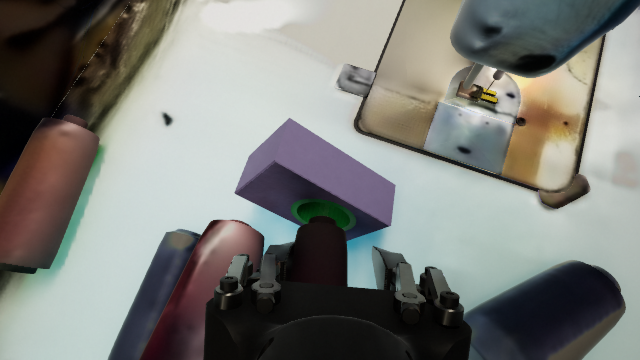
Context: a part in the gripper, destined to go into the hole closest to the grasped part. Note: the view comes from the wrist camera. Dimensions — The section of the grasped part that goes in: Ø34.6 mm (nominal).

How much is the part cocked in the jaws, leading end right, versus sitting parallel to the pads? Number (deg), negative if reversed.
0
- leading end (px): (322, 221)
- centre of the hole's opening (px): (323, 216)
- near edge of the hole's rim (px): (326, 203)
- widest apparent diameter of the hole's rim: 54 px
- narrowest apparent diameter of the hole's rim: 24 px
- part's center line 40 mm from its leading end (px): (318, 280)
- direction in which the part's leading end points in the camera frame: [0.07, -0.83, 0.55]
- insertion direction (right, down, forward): [0.21, -0.82, 0.53]
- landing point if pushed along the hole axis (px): (323, 216)
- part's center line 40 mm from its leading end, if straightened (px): (309, 279)
